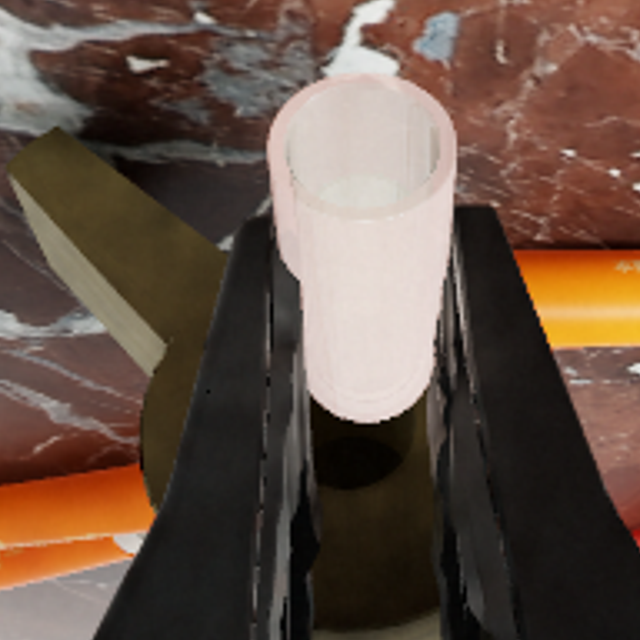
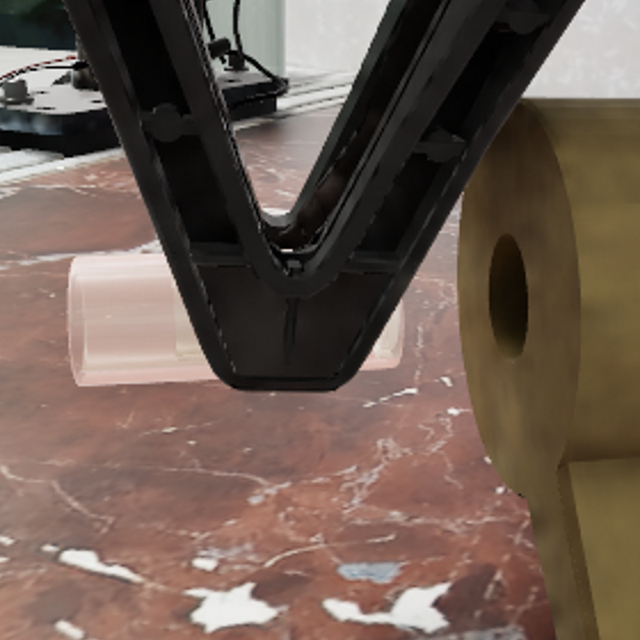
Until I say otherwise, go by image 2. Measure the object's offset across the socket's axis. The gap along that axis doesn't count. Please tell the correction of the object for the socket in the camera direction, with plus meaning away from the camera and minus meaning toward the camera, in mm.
-3 mm
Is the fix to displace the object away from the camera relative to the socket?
No
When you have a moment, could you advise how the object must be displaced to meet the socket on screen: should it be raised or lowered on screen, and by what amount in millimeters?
Raised, 1 mm
